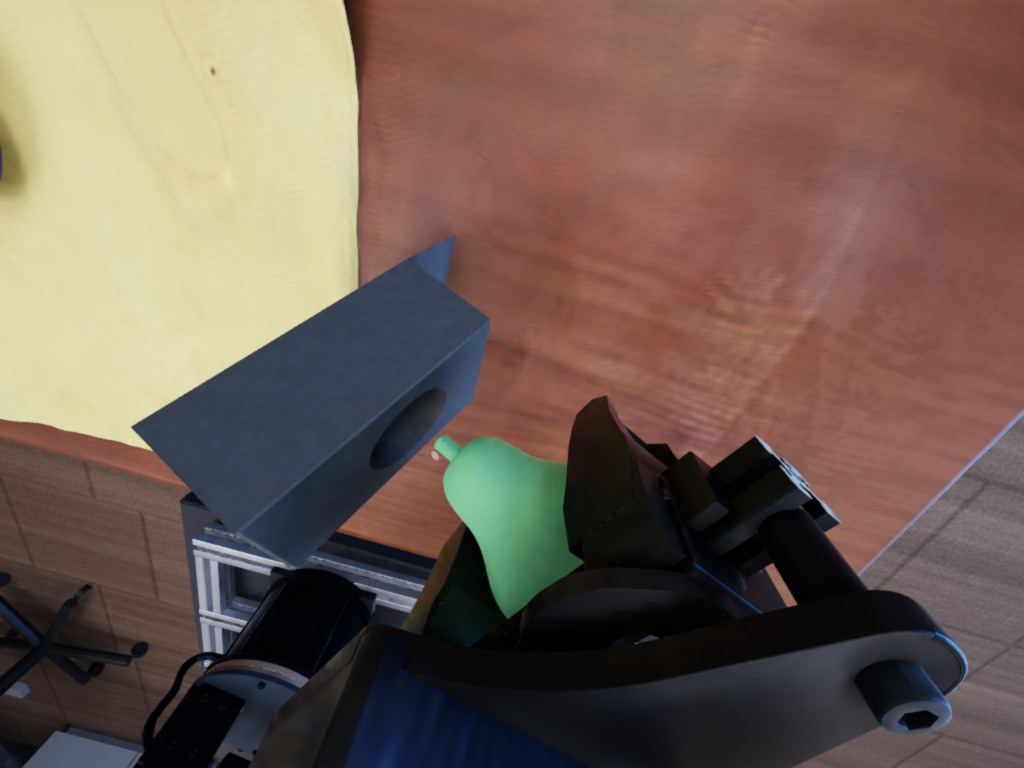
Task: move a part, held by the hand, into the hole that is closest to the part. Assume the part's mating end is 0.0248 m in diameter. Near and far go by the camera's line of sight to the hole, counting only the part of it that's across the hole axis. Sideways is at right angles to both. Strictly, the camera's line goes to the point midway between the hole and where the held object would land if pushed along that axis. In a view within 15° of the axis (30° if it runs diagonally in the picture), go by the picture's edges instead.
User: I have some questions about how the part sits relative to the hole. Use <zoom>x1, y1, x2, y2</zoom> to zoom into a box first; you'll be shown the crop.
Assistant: <zoom>320, 220, 640, 540</zoom>
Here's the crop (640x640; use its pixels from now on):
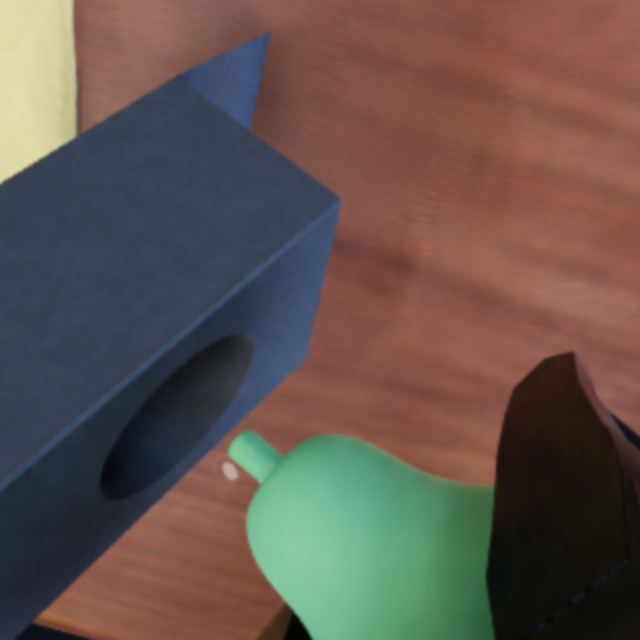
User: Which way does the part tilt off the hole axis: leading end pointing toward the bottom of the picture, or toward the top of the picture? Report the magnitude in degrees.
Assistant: 0 degrees
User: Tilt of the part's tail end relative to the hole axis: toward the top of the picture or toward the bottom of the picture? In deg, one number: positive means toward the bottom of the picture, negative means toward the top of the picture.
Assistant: 0
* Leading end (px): [236, 439]
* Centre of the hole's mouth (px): [181, 417]
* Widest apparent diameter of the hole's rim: 216 px
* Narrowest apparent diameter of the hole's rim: 67 px
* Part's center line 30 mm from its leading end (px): [420, 593]
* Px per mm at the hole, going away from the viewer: 2.4
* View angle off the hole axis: 72 degrees
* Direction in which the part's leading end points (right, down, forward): [-0.78, -0.60, 0.19]
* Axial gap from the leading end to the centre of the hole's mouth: 8 mm
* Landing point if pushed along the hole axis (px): [193, 403]
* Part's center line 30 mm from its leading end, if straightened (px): [420, 594]
